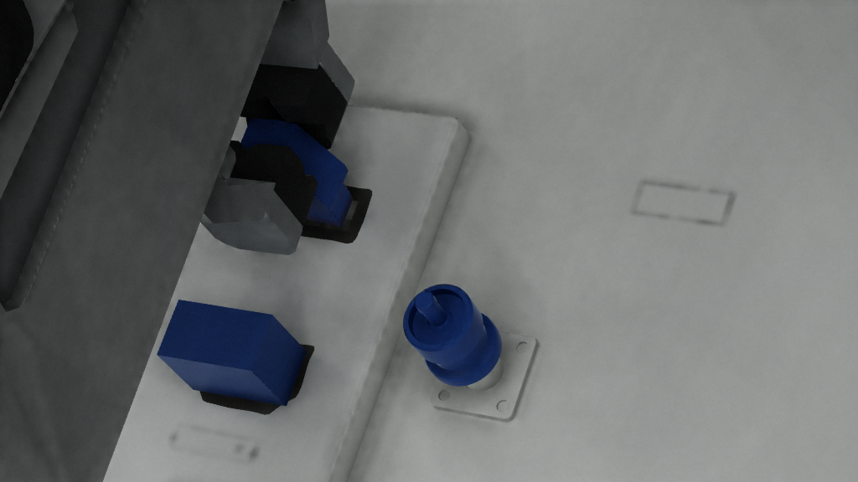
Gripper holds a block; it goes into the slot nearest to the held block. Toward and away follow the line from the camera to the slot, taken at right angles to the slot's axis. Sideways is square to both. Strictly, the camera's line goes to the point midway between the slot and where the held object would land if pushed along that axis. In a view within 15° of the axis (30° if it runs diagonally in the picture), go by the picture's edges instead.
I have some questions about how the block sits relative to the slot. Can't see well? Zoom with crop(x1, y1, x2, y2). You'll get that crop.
crop(230, 100, 420, 290)
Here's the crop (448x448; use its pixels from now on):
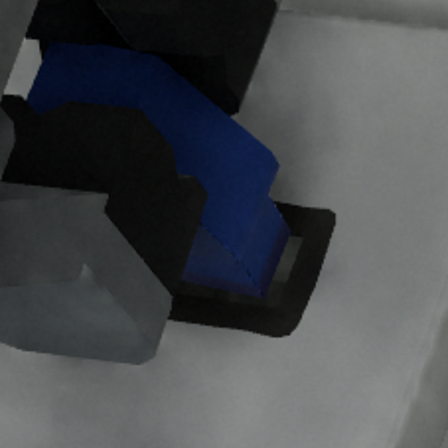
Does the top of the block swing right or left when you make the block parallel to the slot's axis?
left
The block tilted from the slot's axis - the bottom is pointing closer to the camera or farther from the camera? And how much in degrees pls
farther, 5°
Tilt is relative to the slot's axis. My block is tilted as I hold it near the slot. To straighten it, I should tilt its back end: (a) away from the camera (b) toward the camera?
a
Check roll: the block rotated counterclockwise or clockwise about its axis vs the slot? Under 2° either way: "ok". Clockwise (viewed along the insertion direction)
ok
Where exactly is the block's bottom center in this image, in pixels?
(181,243)
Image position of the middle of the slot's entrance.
(193,256)
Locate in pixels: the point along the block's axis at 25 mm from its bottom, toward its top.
(90,99)
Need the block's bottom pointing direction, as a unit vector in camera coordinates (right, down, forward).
[0.25, 0.45, 0.86]
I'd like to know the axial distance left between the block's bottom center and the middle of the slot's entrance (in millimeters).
3.1 mm
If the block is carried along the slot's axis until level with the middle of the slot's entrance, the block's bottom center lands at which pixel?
(195,260)
